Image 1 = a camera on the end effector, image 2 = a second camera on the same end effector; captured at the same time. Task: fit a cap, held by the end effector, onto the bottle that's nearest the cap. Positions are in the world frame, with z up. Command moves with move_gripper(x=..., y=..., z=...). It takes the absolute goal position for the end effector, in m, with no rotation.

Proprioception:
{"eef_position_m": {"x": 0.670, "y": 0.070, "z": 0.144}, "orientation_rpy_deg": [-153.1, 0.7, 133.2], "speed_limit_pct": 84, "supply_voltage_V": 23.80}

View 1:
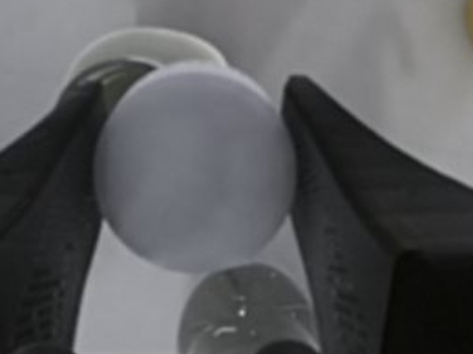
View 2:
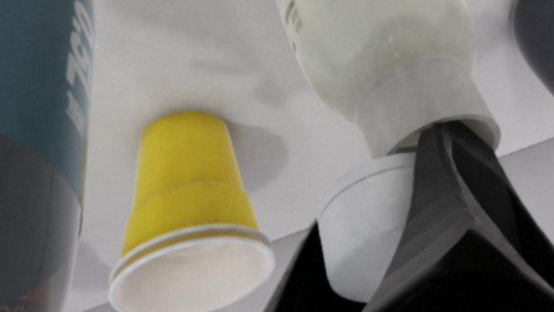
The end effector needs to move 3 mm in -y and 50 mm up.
move_gripper(x=0.670, y=0.067, z=0.194)
